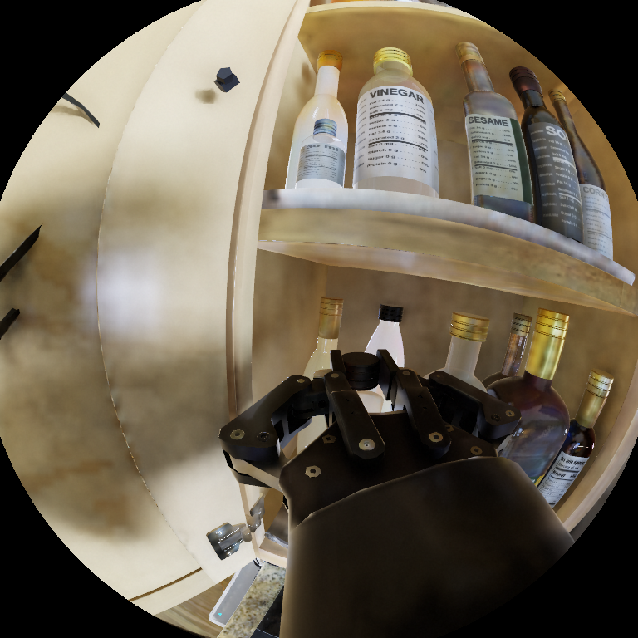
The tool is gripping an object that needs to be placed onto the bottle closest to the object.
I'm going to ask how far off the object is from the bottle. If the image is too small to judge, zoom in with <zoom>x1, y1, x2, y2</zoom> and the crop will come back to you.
<zoom>310, 340, 420, 450</zoom>
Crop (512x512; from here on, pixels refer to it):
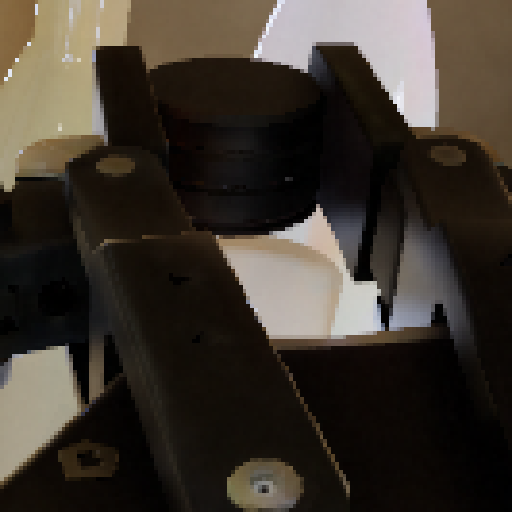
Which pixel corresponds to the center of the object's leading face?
(225, 195)
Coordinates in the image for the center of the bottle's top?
(268, 269)
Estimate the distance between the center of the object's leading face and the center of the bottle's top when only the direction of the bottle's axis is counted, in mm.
12.3
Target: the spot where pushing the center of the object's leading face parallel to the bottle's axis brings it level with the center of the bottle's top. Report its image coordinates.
(213, 262)
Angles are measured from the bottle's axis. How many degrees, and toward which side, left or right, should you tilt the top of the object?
5 degrees, right
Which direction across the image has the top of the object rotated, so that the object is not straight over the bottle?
Left
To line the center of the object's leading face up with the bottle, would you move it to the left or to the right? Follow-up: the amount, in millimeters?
9.0 mm right
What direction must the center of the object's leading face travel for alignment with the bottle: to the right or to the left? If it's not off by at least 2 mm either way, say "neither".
Right
